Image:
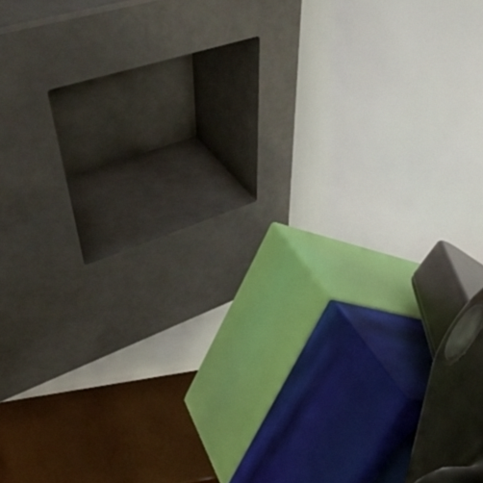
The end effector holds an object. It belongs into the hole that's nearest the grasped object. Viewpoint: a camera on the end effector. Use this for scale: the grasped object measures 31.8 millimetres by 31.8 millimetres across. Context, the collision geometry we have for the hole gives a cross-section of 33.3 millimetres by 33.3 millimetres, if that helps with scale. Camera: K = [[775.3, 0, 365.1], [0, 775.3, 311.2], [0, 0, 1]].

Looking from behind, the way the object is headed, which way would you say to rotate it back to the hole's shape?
Counterclockwise.

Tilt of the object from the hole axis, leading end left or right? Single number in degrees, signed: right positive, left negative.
4.5

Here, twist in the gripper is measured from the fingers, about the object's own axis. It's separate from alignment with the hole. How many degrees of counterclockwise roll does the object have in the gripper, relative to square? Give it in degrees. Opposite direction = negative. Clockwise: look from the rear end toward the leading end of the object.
8.2

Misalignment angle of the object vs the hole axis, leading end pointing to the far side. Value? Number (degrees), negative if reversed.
15.6

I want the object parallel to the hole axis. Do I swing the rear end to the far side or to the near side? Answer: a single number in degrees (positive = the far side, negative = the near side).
15.6

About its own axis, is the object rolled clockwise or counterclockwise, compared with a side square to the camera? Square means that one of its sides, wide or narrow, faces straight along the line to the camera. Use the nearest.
Counterclockwise

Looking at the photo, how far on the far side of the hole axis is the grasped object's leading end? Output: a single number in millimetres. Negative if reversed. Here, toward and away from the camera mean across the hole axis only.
15

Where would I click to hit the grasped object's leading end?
[314, 331]

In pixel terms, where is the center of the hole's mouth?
[168, 154]

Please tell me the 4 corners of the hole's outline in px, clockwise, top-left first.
[46, 90], [259, 35], [256, 201], [84, 265]

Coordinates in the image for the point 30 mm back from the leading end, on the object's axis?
[405, 465]

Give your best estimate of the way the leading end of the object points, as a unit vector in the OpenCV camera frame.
[-0.44, -0.56, 0.70]

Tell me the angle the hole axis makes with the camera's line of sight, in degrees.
43.7°

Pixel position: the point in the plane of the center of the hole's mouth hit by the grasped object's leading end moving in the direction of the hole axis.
[206, 206]

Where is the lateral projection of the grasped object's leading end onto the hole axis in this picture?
[284, 286]

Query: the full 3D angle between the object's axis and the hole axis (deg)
16.2°
